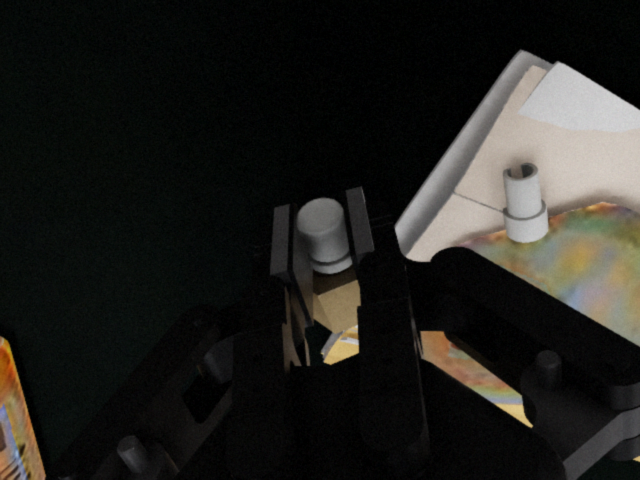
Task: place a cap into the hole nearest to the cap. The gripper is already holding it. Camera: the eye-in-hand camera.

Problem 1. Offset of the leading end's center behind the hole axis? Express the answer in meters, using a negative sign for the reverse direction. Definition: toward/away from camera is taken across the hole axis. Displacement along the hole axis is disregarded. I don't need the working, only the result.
-0.0034
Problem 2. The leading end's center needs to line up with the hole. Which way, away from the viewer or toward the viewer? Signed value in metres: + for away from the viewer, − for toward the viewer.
0.0034
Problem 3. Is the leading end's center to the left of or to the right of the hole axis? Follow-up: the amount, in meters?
Right, 0.0008 m
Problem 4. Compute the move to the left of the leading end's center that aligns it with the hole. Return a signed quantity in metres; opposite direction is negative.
0.0008
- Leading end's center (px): [332, 251]
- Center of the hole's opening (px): [329, 249]
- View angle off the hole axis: 38 degrees
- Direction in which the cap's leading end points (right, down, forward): [0.24, 0.60, 0.77]
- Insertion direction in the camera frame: [0.24, 0.59, 0.77]
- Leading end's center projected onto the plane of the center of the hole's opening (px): [334, 256]
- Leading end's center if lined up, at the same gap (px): [327, 244]
